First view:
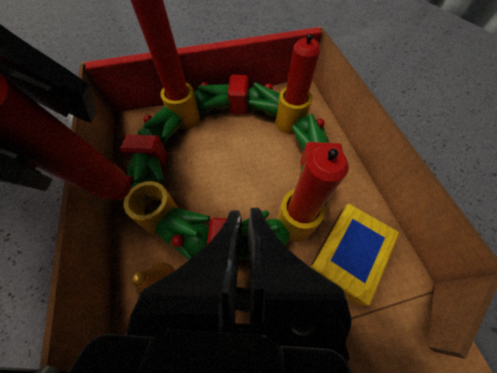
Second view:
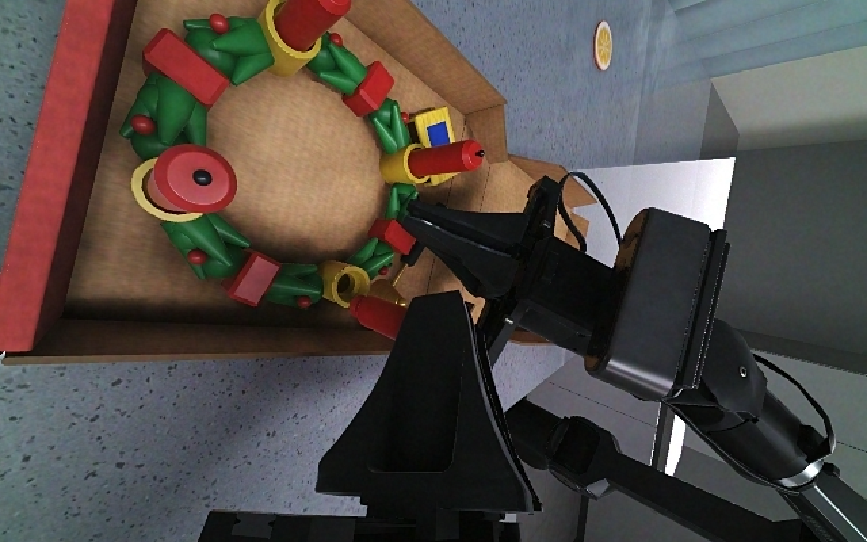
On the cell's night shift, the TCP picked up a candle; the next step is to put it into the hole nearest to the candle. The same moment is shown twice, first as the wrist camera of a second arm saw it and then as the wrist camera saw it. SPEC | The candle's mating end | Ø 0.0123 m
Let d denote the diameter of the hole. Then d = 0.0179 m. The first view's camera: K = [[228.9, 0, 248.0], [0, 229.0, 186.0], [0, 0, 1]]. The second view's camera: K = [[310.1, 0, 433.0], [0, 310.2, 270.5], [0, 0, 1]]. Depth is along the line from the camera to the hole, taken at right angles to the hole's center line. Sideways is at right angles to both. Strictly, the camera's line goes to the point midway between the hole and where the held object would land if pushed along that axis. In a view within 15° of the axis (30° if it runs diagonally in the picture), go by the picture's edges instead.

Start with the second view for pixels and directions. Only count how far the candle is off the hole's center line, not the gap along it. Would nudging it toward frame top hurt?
No
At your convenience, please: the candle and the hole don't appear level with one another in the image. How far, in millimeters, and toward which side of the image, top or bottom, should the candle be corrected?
Toward the top, 8.2 mm
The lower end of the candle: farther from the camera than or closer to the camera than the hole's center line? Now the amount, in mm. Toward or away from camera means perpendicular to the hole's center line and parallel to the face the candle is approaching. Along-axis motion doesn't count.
Closer, 0.2 mm
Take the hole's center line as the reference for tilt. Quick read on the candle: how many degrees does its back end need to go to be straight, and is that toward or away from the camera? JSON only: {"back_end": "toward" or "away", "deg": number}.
{"back_end": "toward", "deg": 9}
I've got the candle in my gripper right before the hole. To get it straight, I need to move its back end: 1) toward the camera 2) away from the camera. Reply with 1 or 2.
1
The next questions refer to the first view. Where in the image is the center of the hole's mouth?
(145, 199)
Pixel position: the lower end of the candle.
(119, 189)
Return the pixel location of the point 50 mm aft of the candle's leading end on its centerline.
(34, 135)
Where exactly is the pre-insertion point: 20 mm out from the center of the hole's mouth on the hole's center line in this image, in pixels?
(129, 182)
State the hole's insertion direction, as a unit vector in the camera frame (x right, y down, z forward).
[0.00, 0.47, 0.88]
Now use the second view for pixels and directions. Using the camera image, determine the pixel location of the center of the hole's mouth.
(352, 286)
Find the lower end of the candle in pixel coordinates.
(357, 305)
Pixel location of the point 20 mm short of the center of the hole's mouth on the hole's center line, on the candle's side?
(371, 293)
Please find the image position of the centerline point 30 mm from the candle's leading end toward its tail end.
(396, 321)
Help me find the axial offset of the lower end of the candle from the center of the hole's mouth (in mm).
12.6 mm
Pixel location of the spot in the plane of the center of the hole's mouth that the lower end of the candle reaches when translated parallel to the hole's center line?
(345, 300)
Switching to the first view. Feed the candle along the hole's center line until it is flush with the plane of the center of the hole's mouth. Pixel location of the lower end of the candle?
(130, 199)
